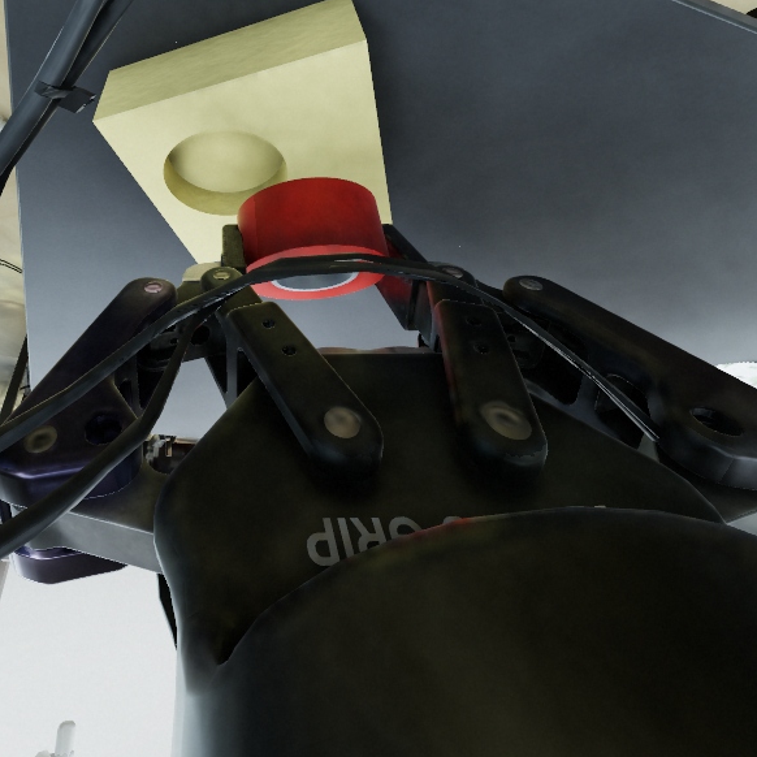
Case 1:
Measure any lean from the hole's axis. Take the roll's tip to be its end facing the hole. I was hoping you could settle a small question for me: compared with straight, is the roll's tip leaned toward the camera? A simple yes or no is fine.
Yes
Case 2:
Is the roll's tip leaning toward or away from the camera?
It's leaning toward the camera.
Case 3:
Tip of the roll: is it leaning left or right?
Left.
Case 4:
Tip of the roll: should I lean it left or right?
Right.
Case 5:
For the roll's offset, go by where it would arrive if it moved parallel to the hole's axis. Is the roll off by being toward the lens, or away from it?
Toward the lens, 3.4 mm.
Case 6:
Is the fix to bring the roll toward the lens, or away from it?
Away from the lens, 3.4 mm.
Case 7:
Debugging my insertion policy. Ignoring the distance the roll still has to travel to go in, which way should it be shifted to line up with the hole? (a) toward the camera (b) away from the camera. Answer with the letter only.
b
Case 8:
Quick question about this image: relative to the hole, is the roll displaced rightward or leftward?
It's displaced rightward.
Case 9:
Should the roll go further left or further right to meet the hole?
left
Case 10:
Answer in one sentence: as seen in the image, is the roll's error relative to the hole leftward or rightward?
Its error is rightward.
